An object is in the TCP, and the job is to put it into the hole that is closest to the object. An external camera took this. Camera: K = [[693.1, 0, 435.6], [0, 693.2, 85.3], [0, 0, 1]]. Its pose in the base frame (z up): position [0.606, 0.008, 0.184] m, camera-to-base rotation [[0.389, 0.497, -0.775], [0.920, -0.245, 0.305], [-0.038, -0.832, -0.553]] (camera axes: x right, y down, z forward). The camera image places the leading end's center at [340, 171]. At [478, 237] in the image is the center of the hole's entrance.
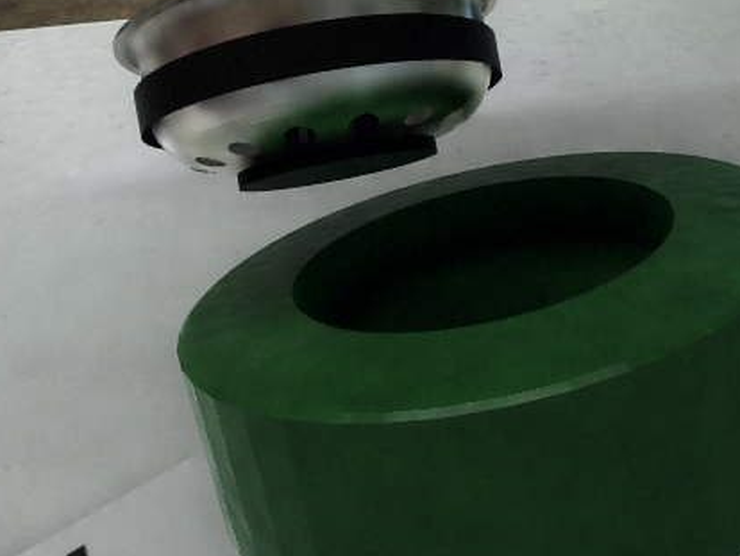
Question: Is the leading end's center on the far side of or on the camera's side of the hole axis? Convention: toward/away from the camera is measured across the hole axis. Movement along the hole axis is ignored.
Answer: Far side
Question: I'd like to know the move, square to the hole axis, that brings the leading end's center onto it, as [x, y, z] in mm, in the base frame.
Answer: [12.5, 21.9, 7.0]
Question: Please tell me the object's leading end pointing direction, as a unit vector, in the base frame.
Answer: [0.70, -0.11, -0.70]
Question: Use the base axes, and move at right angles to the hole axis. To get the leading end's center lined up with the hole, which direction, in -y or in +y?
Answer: +y
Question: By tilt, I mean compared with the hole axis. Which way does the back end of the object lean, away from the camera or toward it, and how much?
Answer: Away from the camera, 17 degrees.
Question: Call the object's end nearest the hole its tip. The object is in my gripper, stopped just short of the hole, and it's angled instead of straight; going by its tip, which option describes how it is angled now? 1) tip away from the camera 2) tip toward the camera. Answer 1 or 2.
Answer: 2
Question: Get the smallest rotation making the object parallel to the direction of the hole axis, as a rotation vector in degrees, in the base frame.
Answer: [5, 16, 3]
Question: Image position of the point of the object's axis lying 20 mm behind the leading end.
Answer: [324, 80]
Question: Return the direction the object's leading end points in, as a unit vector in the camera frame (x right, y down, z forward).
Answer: [0.20, 0.96, -0.19]
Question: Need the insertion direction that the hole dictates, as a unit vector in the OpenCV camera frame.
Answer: [0.22, 0.97, 0.11]
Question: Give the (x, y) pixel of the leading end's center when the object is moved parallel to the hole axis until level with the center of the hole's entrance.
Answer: [361, 253]
